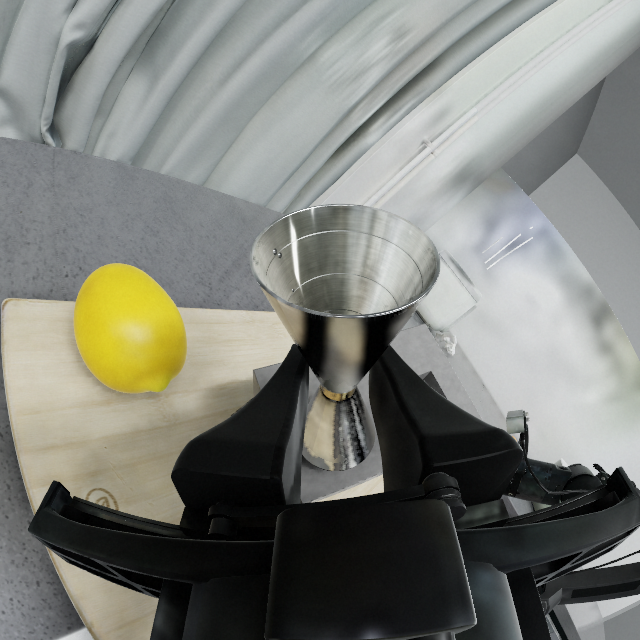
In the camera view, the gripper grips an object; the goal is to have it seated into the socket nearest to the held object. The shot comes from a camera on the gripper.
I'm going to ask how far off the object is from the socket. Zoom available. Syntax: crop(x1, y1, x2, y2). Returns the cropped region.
crop(230, 100, 600, 470)
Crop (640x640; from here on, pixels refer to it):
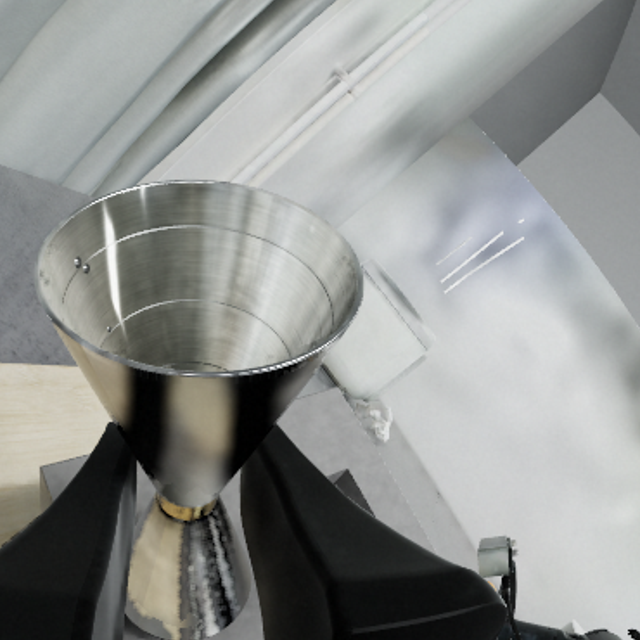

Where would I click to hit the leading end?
x=182, y=576

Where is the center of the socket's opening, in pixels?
x=180, y=576

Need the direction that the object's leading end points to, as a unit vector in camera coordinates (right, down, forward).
[0.02, 0.67, 0.74]

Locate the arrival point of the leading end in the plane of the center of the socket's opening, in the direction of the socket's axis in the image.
x=178, y=581

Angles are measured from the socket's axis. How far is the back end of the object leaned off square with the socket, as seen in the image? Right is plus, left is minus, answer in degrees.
-10°

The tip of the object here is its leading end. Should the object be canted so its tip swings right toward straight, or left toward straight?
Left

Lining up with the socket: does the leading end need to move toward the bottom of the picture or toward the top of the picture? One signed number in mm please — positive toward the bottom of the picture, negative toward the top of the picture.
-2

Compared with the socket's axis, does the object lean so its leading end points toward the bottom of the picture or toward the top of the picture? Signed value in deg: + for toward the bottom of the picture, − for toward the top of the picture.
6

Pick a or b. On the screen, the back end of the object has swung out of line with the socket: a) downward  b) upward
b
